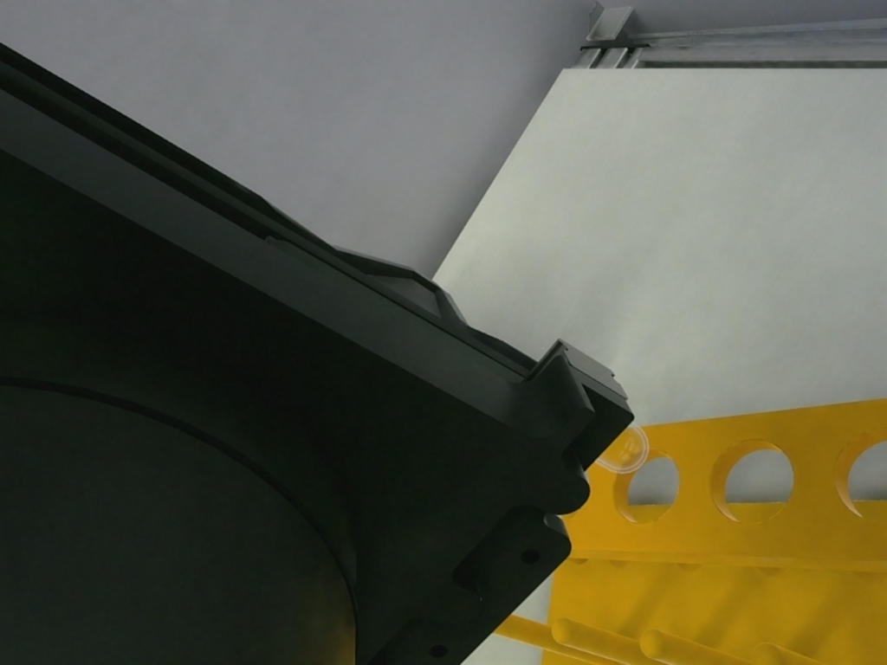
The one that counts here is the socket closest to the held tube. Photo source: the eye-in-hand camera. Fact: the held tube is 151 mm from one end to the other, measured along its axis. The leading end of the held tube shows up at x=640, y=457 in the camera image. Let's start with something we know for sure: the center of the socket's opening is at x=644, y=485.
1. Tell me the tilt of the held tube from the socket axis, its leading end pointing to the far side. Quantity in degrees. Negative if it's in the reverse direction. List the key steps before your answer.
Leading end at x=640, y=457
10 mm back along its center line: x=614, y=442
If it were straight, that would be at x=619, y=445
The difference has a component of 6.0 px to the far side
At about 2.8 px/mm, that's 6.0 / 2.8 = 2.1 mm
Its back end leans asin(2.1 / 10) = 12° that way, so its leading end points to the near side
Answer: -12
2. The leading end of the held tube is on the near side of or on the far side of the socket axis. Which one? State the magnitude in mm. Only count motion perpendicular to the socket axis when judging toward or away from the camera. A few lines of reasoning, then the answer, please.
Leading end at x=640, y=457, socket at x=644, y=485
Gap along the axis ≈ 9.8 mm
Pushed straight in, it lands at x=659, y=468
Its miss has a component of 5.5 px to the near side
Scale that way ≈ 2.85 px/mm
Offset = 5.5 / 2.85 = 1.9 mm
Answer: 1.9 mm to the near side
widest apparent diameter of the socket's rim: 76 px
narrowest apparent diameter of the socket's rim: 62 px
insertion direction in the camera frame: [0.73, 0.43, 0.53]
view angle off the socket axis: 39°
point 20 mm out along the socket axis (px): x=602, y=462
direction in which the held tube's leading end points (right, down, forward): [0.81, 0.47, 0.34]
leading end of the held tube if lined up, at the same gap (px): x=624, y=474
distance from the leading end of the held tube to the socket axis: 6.7 mm
